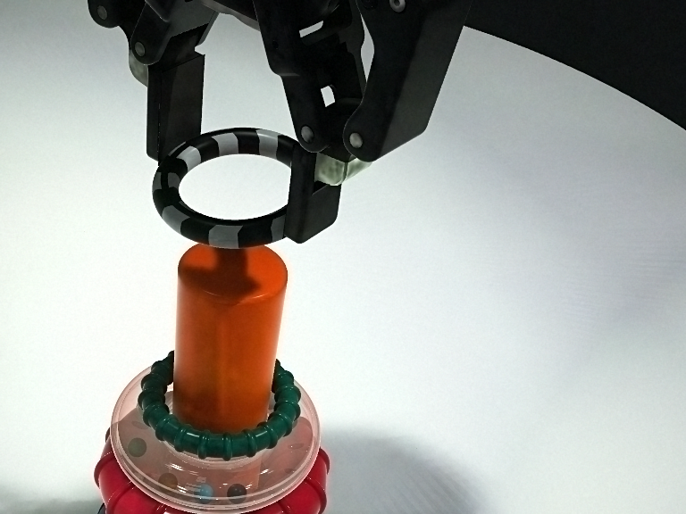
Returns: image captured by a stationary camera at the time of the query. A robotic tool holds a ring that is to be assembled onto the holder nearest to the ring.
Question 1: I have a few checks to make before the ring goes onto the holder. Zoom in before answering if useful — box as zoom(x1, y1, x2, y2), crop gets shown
zoom(130, 110, 380, 360)
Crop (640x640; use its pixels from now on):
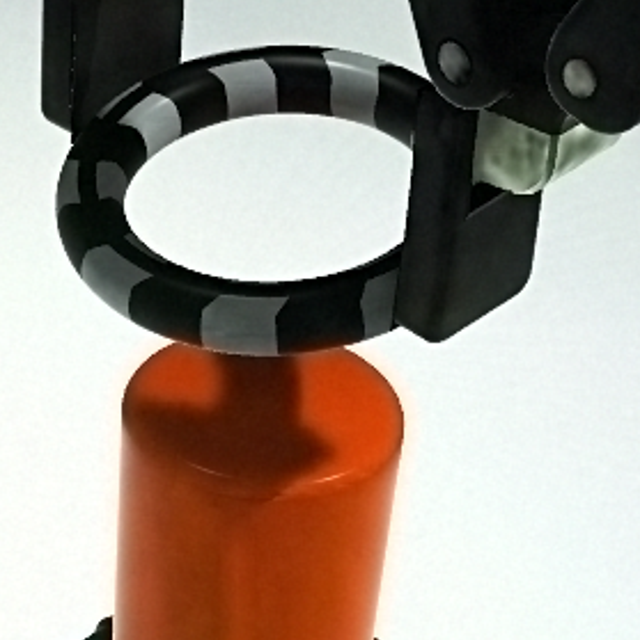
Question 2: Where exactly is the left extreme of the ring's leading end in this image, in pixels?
[71, 220]
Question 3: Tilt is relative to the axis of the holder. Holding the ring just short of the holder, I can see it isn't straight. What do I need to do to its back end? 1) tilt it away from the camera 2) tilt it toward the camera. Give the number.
1
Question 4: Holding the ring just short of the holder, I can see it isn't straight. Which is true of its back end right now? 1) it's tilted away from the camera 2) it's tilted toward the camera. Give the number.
2
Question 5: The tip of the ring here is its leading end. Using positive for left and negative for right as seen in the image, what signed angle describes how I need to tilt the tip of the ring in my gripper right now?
7°
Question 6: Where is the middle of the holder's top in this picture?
[265, 397]
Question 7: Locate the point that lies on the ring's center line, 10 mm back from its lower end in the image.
[276, 165]
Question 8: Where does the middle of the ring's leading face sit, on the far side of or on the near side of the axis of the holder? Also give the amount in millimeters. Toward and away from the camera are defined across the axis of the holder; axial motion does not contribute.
far side, 0.7 mm
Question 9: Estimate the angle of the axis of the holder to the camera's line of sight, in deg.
54°
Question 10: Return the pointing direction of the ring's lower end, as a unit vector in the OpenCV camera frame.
[-0.01, 0.73, 0.69]
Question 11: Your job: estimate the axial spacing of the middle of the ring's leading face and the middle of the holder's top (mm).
29.4 mm
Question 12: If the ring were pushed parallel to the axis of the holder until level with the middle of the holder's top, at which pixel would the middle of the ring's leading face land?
[264, 393]
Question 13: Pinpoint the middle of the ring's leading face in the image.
[280, 221]
